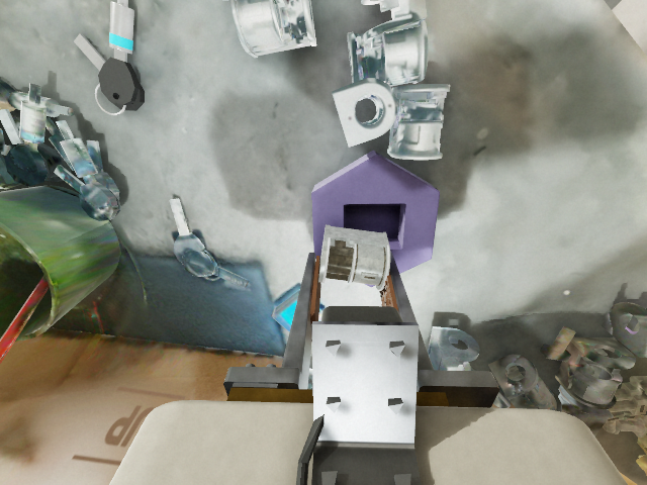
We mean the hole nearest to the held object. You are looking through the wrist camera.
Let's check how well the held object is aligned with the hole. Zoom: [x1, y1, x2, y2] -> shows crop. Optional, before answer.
[270, 110, 480, 320]
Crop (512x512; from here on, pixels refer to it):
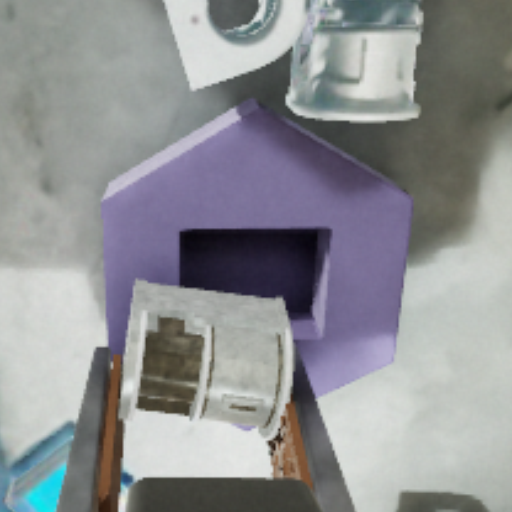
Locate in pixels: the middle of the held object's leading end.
(199, 335)
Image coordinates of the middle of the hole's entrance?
(252, 285)
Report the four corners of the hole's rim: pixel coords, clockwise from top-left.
(178, 228), (331, 227), (322, 339), (178, 338)
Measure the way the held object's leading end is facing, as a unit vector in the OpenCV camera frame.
[0.05, -0.53, 0.85]
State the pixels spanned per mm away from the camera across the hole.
3.7
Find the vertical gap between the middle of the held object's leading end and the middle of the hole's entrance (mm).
5.9 mm
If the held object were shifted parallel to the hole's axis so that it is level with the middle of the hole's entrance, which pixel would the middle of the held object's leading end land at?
(198, 326)
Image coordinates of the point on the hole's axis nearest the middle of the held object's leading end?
(254, 293)
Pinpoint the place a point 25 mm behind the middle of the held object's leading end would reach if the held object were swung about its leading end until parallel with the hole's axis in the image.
(201, 380)
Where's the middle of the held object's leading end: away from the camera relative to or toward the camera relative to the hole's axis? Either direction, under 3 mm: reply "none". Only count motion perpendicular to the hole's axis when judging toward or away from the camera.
Away
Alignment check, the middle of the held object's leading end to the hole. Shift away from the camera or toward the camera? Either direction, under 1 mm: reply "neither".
Toward
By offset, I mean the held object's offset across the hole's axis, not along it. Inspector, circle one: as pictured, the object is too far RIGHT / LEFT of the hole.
Left
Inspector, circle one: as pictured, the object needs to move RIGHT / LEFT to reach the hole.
Right
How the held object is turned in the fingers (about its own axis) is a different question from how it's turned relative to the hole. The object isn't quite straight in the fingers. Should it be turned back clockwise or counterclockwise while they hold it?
It should be turned back counterclockwise, 8.8 degrees.
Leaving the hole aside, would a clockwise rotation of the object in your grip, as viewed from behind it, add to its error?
Yes
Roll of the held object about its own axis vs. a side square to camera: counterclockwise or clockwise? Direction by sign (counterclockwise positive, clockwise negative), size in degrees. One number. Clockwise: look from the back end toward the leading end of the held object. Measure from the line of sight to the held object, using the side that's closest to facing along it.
-12.9
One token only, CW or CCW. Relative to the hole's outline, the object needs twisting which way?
CCW
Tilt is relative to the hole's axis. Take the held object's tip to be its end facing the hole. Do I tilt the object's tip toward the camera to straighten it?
No.
